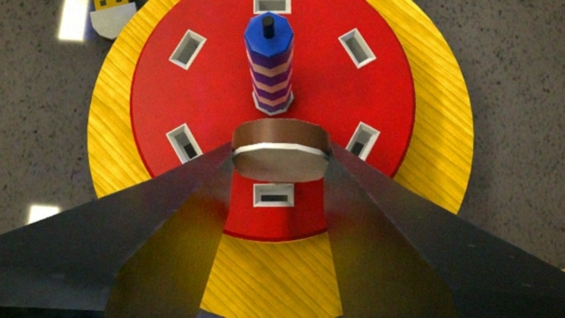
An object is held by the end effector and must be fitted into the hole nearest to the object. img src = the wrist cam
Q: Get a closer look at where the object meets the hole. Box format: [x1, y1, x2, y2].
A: [240, 160, 340, 260]
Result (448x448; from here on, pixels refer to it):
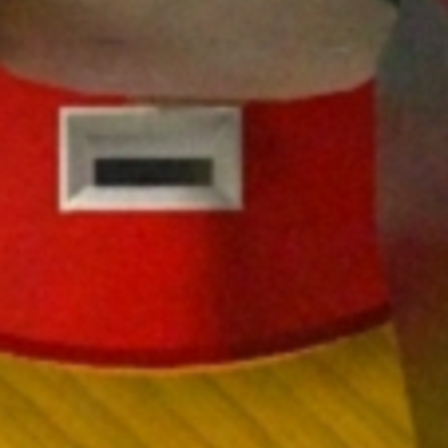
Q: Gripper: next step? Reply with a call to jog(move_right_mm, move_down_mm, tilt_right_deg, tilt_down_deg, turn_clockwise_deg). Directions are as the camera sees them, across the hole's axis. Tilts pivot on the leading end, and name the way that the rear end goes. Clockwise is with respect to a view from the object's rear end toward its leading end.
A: jog(-3.0, 4.5, 1, 6, -3)
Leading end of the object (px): (190, 97)
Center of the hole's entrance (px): (150, 157)
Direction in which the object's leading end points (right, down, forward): [0.01, 0.29, 0.96]
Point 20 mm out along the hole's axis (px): (146, 123)
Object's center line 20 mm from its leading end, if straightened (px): (192, 54)
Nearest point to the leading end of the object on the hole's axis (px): (150, 155)
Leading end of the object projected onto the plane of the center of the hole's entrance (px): (190, 100)
